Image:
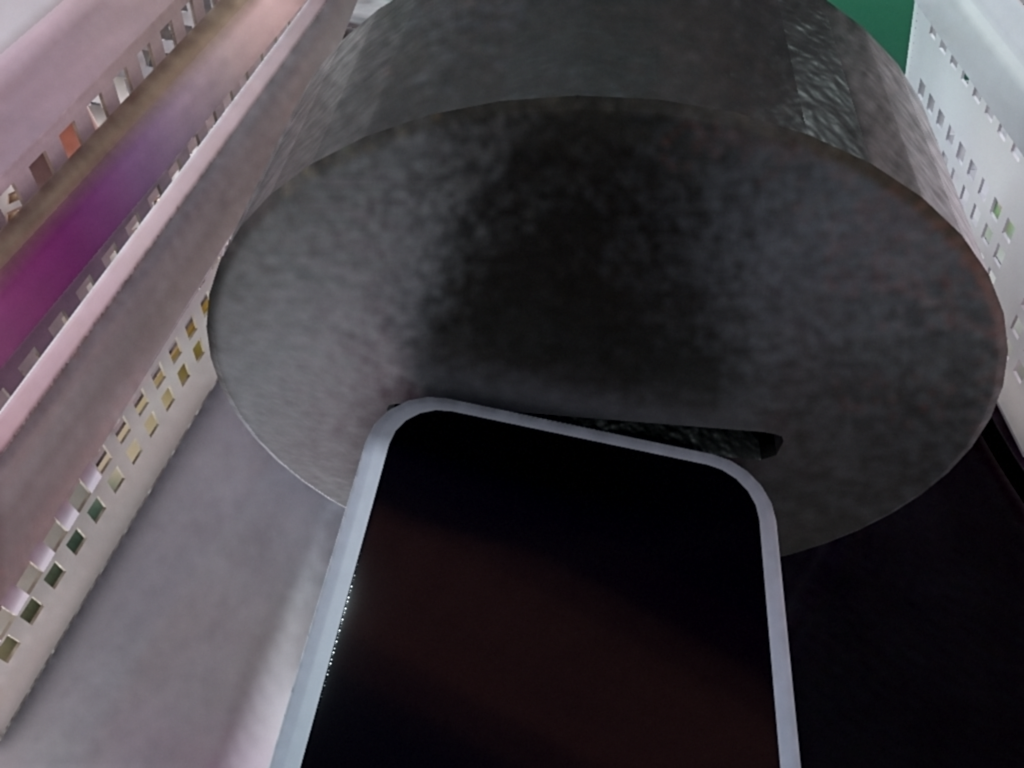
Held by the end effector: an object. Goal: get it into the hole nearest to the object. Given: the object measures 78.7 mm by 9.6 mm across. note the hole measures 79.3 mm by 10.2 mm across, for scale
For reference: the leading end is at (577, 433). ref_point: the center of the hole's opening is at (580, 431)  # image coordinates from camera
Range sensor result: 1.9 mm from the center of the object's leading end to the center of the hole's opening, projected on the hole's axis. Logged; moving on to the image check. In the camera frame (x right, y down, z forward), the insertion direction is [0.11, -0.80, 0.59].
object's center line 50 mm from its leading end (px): (553, 695)
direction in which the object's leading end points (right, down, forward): [0.13, -0.79, 0.61]
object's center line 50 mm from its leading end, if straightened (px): (560, 697)
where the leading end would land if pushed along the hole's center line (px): (577, 425)
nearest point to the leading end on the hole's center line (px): (579, 439)
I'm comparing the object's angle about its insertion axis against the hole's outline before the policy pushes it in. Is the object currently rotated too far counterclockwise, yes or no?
No.
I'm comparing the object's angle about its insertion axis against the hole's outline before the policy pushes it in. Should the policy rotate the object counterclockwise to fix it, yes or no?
Yes.
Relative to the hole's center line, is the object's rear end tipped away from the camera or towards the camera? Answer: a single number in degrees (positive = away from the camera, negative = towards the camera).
-1
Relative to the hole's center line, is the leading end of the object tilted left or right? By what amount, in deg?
right, 1 degree
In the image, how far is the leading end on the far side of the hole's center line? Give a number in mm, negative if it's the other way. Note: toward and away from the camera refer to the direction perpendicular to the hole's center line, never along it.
-2.0
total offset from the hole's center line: 2.1 mm
